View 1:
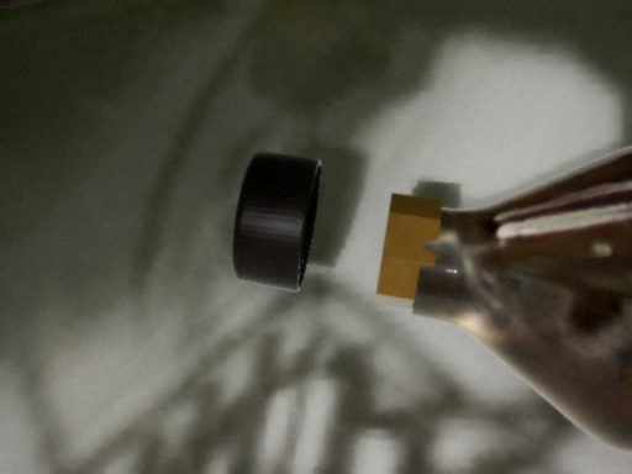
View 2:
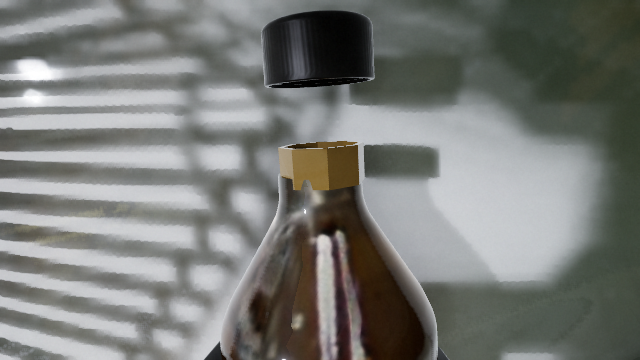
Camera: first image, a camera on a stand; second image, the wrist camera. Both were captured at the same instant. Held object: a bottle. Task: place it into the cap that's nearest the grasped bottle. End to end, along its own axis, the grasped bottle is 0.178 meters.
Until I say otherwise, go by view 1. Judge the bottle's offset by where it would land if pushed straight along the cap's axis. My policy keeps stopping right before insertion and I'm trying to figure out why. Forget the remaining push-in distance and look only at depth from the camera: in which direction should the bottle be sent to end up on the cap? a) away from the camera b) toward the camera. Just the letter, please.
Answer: b

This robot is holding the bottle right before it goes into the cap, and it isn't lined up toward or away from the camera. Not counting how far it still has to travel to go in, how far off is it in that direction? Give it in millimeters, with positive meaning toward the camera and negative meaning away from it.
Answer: -2.5 mm

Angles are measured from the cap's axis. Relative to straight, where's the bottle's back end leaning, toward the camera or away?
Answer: It's leaning toward the camera.

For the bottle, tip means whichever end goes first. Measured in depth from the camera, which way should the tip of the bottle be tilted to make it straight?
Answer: Toward the camera

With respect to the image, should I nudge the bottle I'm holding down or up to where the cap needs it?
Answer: up

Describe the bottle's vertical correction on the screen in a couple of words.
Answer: Move it up
